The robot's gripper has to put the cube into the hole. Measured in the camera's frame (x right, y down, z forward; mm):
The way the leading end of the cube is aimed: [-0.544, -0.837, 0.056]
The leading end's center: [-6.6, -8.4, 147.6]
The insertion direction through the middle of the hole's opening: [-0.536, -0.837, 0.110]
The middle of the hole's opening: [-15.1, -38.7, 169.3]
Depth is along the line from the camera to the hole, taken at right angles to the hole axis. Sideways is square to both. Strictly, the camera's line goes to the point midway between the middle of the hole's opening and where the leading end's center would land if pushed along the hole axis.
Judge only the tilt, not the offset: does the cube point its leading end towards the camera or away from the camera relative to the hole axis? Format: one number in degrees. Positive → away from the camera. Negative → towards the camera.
-3
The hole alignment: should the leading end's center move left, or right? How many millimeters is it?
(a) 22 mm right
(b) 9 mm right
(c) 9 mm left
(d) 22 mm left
b
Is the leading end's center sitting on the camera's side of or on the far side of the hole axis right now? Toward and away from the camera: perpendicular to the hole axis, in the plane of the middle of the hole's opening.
Camera's side
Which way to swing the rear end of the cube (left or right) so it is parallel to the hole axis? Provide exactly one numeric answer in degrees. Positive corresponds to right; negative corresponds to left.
0
